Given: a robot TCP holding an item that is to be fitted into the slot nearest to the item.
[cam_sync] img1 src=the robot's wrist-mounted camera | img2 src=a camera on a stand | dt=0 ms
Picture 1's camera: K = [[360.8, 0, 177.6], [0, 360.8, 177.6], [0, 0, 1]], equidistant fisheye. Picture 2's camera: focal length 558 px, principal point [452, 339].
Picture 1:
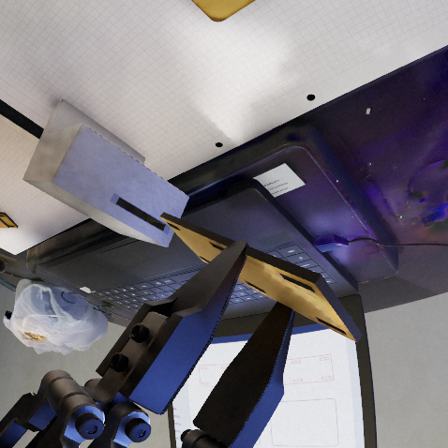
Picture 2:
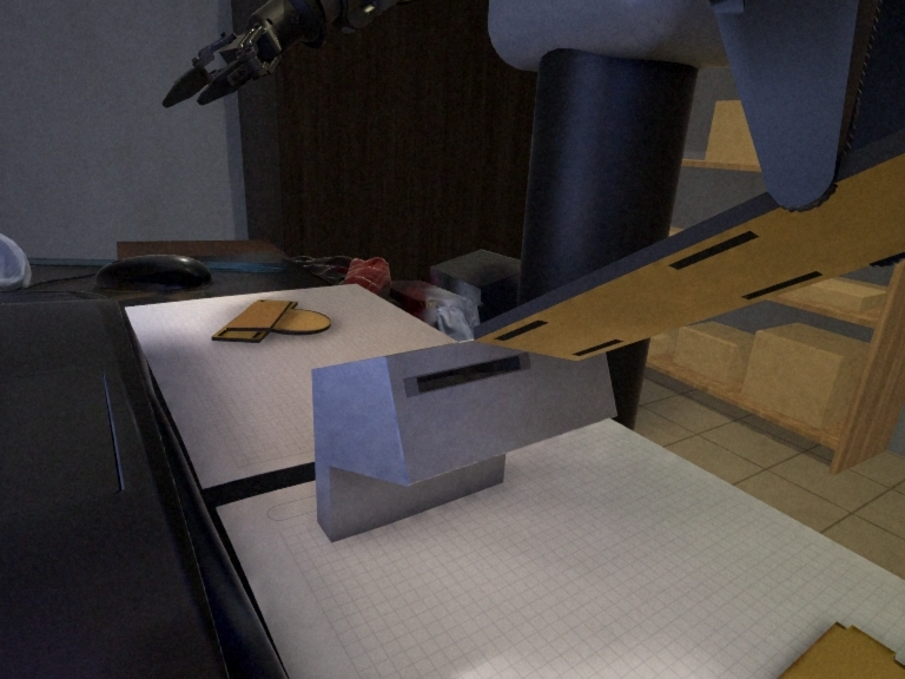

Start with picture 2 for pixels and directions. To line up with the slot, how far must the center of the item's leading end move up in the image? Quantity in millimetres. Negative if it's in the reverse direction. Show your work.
Leading end at [528, 345], slot at [471, 373]
Gap along the axis ≈ 34.9 mm
Pushed straight in, it lands at [450, 356]
Its miss has a component of 18.6 px up in the image
Scale that way ≈ 3.44 px/mm
Offset = 18.6 / 3.44 = 5.4 mm
Answer: -5.4
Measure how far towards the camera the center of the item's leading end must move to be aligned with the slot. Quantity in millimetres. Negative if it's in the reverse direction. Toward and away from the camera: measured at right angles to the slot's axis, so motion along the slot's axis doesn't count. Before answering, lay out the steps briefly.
Picture 2: leading end at [528, 345], slot at [471, 373]
Picture 1: leading end at [183, 237], slot at [142, 214]
Let g be the gap along the axis, d the offset away from picture 2's camera, and s the offset downward in picture 2
s ≈ -5.4 mm
In picture 2 it looks 13.8 mm out along the axis: 0.56 g + 0.83 d + 0.02 s = 13.8
In picture 1 it looks 22.6 mm out along the axis: 0.55 g - 0.78 d + 0.31 s = 22.6
Solving: g = 34.7 mm, d = -6.7 mm
Answer: -6.7
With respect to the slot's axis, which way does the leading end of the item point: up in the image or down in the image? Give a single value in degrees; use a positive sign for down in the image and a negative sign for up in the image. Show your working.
Leading end at [528, 345]
50 mm back along its center line: [740, 265]
If it were straight, that would be at [728, 317]
The difference has a component of 53.1 px up in the image
At about 6.04 px/mm, that's 53.1 / 6.04 = 8.8 mm
Its back end leans asin(8.8 / 50) = 10° that way, so its leading end points down in the image
Answer: 10
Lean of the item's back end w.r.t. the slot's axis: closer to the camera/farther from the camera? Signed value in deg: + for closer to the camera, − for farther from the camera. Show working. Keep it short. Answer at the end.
If it were straight, the item would be seen about 40° from end-on
It's seen about 50° from end-on
Its back end leans 50 - 40 = 10° farther from the camera, so its leading end points closer to the camera
Answer: -10
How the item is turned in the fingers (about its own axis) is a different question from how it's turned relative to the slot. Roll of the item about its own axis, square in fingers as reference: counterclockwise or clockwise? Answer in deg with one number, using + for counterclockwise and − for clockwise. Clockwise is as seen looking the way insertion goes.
-1
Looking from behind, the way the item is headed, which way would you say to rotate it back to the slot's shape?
Counterclockwise.
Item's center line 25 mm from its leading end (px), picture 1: [207, 249]
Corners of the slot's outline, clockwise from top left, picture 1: [119, 196], [165, 224], [163, 231], [115, 204]
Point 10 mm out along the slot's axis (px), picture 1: [151, 216]
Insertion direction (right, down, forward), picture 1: [-0.62, -0.01, 0.79]
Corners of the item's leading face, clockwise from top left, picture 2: [471, 328], [575, 349], [577, 361], [472, 341]
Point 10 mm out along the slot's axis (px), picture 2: [491, 371]
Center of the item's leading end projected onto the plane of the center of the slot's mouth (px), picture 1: [145, 228]
